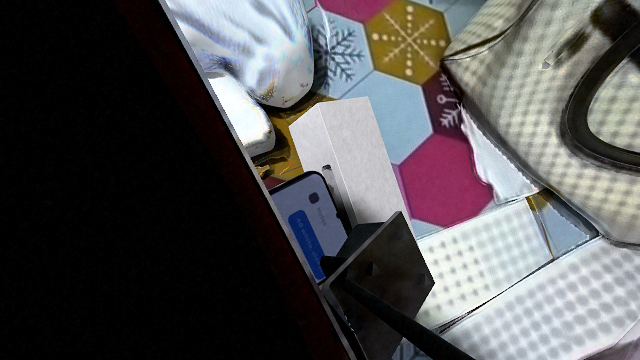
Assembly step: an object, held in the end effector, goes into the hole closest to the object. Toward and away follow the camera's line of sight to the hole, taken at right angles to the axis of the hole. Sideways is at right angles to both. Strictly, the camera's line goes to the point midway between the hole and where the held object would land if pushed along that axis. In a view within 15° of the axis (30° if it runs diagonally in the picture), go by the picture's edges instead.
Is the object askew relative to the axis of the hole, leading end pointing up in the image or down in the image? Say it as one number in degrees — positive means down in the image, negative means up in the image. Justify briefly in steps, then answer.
Leading end at (338, 213)
30 mm back along its center line: (301, 235)
If it were straight, that would be at (303, 231)
The difference has a component of 2.8 px down in the image
At about 1.6 px/mm, that's 2.8 / 1.6 = 1.7 mm
Its back end leans asin(1.7 / 30) = 3° that way, so its leading end points up in the image
=> -3
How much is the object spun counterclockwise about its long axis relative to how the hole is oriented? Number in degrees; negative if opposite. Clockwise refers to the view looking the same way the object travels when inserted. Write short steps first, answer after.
Across its leading end, its midline runs from (321, 172) to (355, 251)
Matched to the hole, that would run from (319, 172) to (357, 252)
So it's rolled about 6° clockwise
=> -6
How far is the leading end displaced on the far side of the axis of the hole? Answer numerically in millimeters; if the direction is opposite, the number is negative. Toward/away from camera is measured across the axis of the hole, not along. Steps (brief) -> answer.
Leading end at (338, 213), hole at (341, 214)
Gap along the axis ≈ 6.3 mm
Pushed straight in, it lands at (345, 209)
Its miss has a component of 5.0 px towards the camera
Scale that way ≈ 0.83 px/mm
Offset = 5.0 / 0.83 = 6.0 mm
=> -6.0
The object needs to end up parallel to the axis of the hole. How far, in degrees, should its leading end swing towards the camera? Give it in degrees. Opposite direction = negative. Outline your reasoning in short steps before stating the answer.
Leading end at (338, 213)
30 mm back along its center line: (301, 235)
If it were straight, that would be at (303, 231)
The difference has a component of 5.4 px away from the camera
At about 0.68 px/mm, that's 5.4 / 0.68 = 7.9 mm
Its back end leans asin(7.9 / 30) = 15° that way, so its leading end points towards the camera
=> -15
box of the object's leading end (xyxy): [318, 172, 358, 253]
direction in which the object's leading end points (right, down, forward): [0.84, -0.43, 0.34]
